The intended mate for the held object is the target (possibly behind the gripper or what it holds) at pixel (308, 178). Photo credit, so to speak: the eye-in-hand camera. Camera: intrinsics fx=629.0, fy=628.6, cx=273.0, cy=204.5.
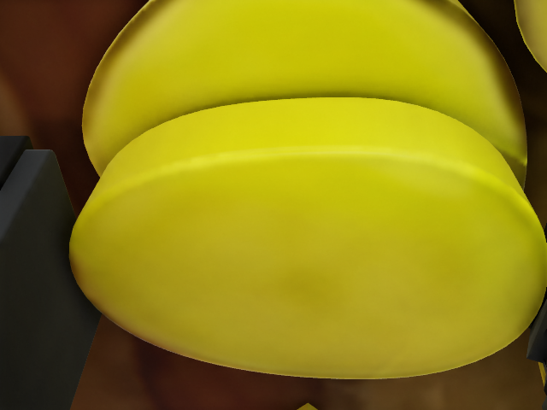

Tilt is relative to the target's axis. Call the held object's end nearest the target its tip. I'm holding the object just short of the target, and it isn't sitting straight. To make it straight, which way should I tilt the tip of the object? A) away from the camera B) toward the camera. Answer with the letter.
A
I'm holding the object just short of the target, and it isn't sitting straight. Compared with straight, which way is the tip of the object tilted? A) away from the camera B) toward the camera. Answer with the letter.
B
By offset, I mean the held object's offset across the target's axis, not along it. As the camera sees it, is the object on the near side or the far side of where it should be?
the far side
